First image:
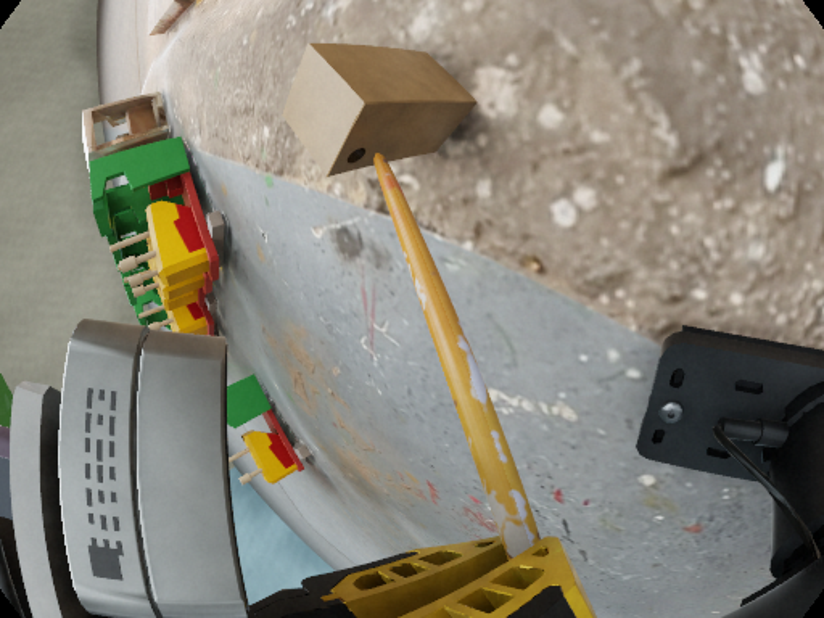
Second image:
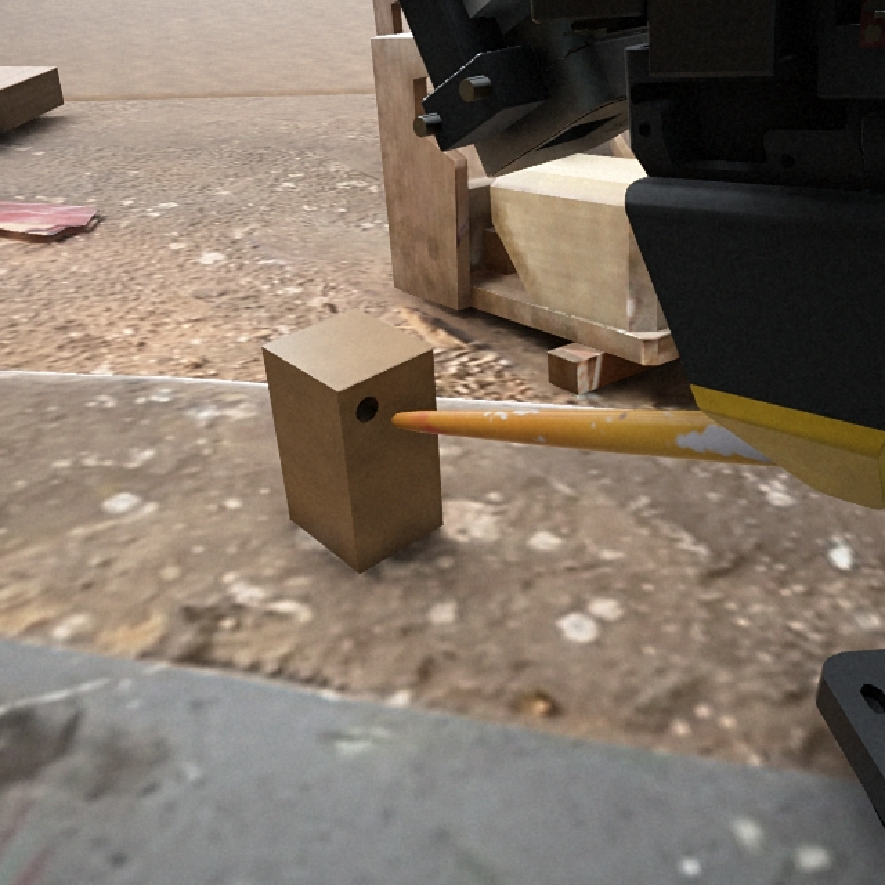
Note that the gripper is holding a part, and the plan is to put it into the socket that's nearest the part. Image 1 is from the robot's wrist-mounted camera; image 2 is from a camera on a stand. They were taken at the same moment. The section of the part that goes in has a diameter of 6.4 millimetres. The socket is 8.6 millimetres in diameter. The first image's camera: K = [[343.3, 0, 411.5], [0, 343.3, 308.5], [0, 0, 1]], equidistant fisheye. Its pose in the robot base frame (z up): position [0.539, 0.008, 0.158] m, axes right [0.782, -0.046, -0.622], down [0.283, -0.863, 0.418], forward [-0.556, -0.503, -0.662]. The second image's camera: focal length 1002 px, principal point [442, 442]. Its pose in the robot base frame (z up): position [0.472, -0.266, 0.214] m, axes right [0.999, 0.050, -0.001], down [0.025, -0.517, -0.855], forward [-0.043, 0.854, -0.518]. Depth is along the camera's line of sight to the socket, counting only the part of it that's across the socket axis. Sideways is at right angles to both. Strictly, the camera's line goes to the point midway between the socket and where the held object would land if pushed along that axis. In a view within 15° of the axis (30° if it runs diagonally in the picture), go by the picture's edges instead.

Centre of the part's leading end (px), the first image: [377, 154]
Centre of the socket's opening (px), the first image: [356, 155]
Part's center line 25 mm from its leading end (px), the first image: [397, 203]
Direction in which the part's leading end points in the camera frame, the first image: [-0.32, -0.90, 0.28]
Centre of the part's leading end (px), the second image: [394, 420]
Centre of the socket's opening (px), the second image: [367, 409]
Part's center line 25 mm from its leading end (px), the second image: [445, 423]
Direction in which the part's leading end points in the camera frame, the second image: [-0.63, -0.05, 0.78]
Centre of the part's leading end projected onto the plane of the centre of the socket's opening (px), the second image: [382, 413]
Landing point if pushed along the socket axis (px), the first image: [369, 144]
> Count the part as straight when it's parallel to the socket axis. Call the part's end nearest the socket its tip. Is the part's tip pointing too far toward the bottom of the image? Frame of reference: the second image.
Yes
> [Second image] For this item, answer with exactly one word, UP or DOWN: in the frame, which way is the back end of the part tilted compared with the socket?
UP
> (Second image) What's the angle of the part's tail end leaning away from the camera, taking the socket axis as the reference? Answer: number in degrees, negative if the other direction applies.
-14
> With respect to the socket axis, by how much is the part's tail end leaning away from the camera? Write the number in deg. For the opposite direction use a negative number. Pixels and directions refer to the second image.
-14
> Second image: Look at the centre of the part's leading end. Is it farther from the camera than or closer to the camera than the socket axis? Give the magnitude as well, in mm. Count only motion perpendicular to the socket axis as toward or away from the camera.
6.6 mm farther
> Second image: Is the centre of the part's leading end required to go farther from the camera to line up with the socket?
No
